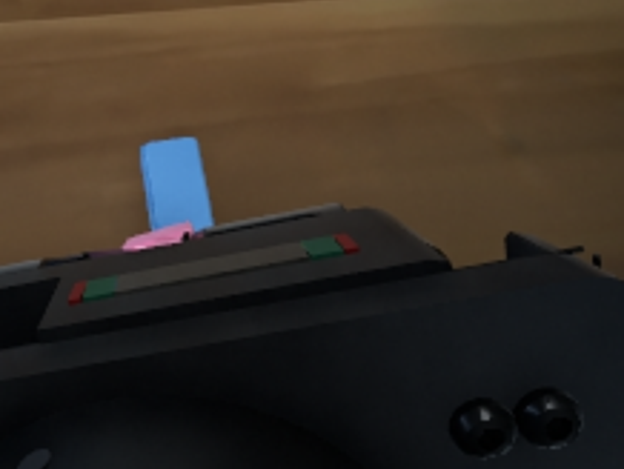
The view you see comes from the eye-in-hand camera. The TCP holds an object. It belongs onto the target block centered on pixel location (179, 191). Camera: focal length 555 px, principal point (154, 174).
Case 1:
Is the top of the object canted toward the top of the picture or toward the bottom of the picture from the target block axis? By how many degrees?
Hard to tell from this view: somewhere between 17° down and 54° down. A closer look or another angle would help.
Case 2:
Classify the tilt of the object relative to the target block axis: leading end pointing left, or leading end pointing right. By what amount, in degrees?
Unclear from this view: somewhere between 7° left and 30° right. A closer look or another angle would help.
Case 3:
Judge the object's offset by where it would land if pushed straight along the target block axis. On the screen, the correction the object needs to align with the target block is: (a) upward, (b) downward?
(a) upward
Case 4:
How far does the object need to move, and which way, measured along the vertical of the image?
24.6 mm toward the top
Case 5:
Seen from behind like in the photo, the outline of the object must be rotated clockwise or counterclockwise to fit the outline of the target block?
clockwise
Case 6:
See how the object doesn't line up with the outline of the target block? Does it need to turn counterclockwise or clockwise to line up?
clockwise
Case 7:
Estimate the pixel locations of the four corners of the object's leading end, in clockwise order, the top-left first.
(126, 239), (190, 219), (210, 284), (146, 303)
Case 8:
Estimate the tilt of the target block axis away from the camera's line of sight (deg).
17°
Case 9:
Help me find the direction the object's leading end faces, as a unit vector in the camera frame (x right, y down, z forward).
[0.06, -0.05, 1.00]
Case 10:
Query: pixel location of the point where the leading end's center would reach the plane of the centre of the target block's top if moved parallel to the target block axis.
(167, 267)
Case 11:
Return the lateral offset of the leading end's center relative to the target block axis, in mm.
24.9 mm
